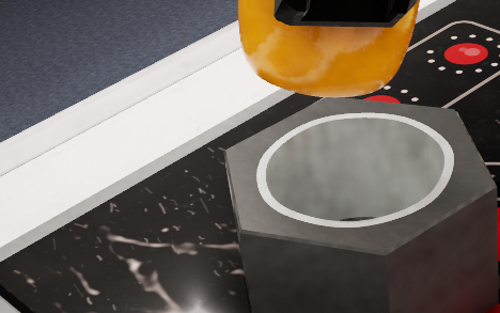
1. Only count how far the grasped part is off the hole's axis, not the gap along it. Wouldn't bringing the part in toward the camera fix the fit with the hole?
Yes
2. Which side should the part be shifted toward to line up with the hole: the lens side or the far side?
the lens side
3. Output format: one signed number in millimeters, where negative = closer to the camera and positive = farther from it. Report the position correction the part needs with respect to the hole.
-9.6
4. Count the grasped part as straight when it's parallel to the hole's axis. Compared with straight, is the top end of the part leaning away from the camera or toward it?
Away
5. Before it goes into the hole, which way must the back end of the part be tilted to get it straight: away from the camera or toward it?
The back end must be tilted 7° toward the camera.
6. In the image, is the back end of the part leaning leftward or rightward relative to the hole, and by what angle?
Rightward, 14°
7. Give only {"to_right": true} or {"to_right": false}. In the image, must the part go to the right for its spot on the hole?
{"to_right": true}
